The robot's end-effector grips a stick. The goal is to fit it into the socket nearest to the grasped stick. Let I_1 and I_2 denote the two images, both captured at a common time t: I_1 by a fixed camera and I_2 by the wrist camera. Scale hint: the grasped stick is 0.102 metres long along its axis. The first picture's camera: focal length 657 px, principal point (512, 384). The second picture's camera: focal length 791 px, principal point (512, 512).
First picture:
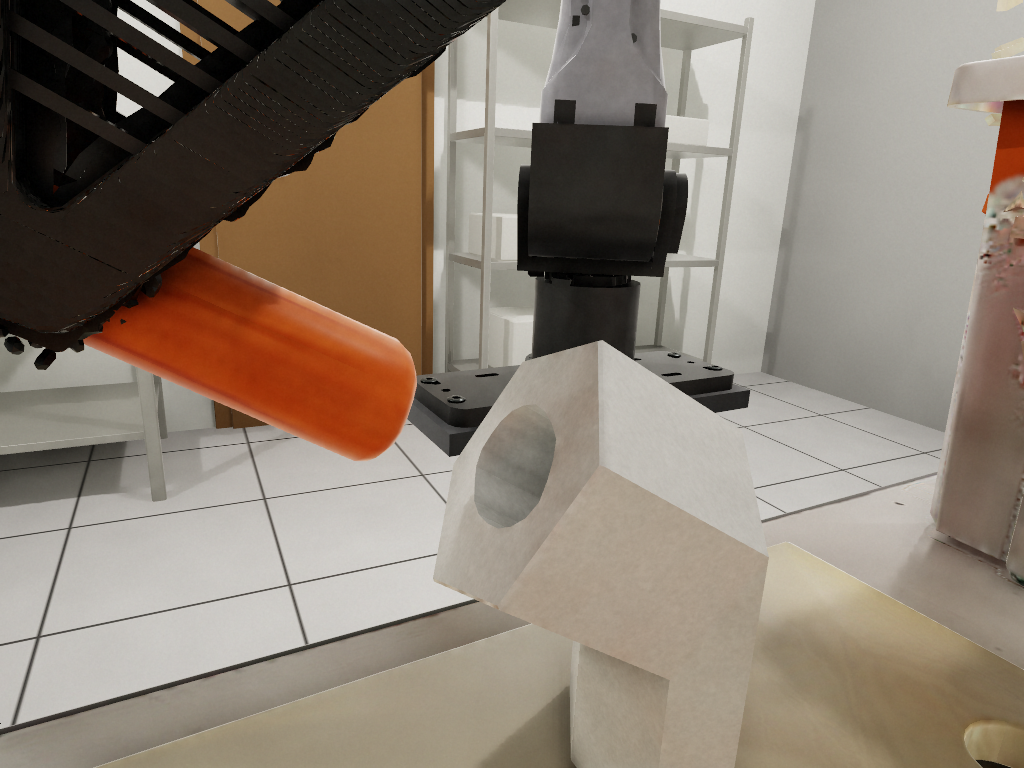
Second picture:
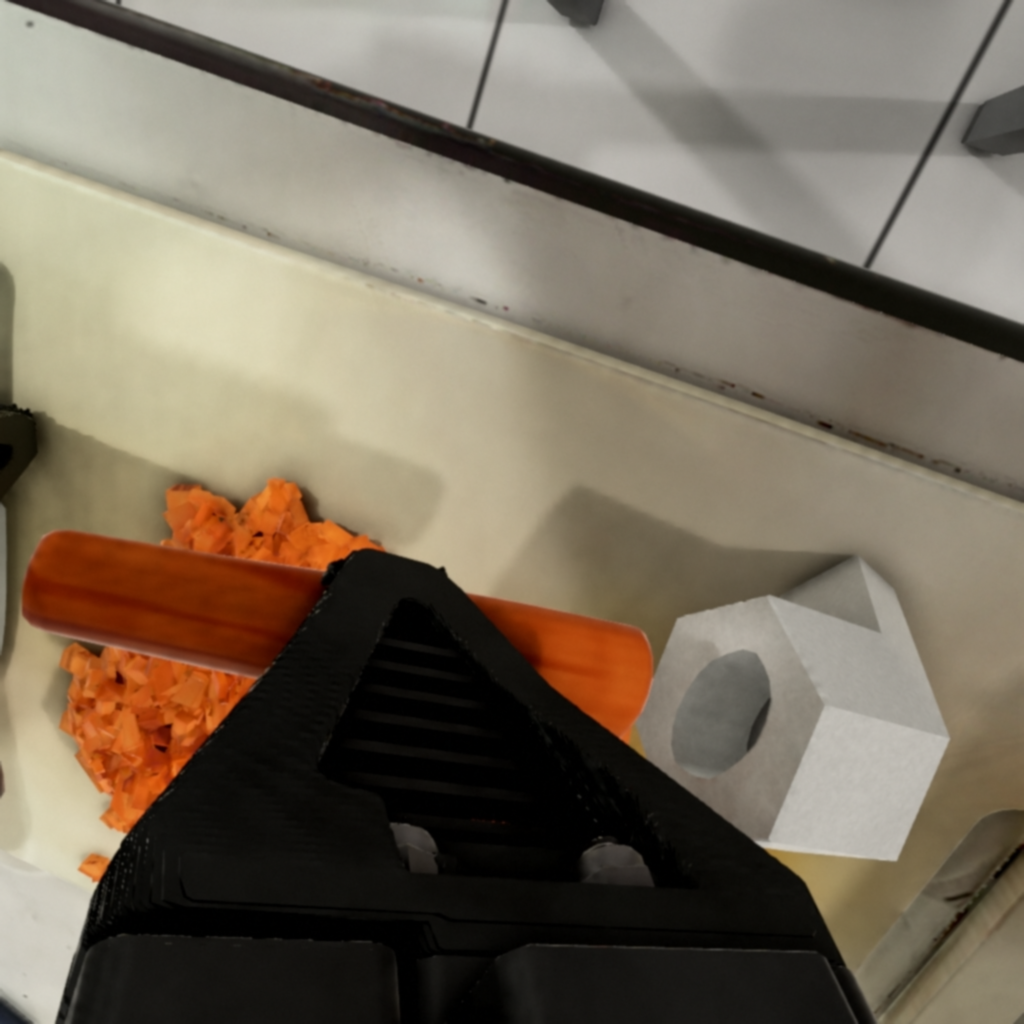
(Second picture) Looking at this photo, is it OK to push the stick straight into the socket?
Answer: No. Tilt the stick's tail end 4 deg towards the camera, pivoting on its leading end. Then push it straight in.
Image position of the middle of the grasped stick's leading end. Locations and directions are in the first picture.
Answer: (394, 408)
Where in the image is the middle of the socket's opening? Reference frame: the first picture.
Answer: (512, 464)
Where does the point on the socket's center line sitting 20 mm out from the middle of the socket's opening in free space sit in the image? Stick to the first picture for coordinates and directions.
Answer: (413, 413)
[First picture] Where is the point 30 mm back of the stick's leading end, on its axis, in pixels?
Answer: (207, 324)
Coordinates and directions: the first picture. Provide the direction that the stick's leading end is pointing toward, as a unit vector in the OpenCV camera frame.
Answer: [0.80, 0.41, 0.44]
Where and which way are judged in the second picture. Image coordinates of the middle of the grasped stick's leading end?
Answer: (624, 693)
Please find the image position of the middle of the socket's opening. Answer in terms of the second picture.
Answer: (717, 715)
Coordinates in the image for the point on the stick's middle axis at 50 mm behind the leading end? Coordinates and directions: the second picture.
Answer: (374, 643)
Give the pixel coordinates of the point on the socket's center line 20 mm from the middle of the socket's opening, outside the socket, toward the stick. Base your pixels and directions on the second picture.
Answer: (640, 696)
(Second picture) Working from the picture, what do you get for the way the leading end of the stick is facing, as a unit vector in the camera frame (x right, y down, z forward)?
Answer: [0.89, 0.25, 0.37]
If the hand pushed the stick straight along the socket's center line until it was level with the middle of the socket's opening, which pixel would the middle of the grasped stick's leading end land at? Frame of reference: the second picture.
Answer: (715, 714)
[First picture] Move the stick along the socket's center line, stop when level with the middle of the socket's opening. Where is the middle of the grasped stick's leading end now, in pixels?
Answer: (511, 467)
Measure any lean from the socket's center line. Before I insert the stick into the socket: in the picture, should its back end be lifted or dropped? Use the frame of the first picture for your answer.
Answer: Lifted
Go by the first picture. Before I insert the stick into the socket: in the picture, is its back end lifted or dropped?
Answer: Dropped
